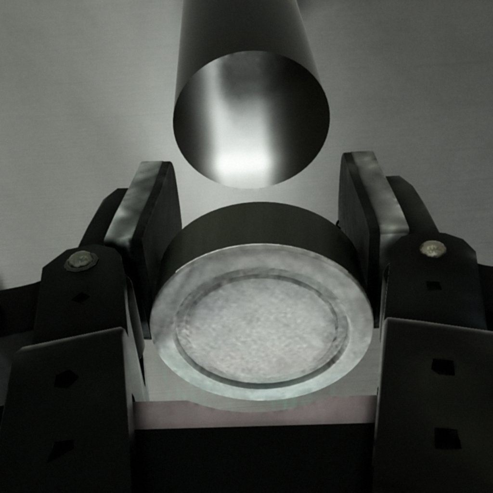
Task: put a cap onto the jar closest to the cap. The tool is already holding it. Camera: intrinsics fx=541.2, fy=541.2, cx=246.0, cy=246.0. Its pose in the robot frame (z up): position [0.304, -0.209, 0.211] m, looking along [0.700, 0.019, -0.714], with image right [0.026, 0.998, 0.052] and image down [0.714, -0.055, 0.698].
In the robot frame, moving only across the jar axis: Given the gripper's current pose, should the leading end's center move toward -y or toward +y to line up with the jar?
+y
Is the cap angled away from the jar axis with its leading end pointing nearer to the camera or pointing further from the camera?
Further
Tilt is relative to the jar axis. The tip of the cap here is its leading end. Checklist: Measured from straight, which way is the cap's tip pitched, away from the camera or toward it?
The tip is pitched 6° away from the camera.
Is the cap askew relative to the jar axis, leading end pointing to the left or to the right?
Right
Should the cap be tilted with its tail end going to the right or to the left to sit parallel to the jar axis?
Right
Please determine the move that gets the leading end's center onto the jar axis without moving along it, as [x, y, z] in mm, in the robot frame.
[-5.7, 1.3, 0.0]
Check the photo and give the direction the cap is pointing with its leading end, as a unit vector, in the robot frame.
[0.09, 0.06, -0.99]
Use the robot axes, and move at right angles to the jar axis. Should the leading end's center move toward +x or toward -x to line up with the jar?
-x
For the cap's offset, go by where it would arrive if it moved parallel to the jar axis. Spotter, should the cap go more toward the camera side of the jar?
Yes
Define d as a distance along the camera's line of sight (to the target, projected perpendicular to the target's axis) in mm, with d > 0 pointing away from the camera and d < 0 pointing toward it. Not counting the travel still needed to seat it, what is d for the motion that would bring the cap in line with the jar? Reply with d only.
-5.6
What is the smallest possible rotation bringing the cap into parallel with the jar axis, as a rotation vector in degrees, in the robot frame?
[-4, 5, 0]
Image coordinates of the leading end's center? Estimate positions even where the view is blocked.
(260, 285)
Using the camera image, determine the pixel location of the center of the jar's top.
(251, 126)
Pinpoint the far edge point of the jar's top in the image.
(257, 188)
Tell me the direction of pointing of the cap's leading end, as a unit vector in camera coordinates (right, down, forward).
[0.01, -0.63, 0.77]
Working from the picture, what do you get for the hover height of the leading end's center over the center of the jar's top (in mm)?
49.2
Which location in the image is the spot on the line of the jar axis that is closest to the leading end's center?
(266, 265)
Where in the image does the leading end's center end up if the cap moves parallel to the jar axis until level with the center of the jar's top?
(247, 145)
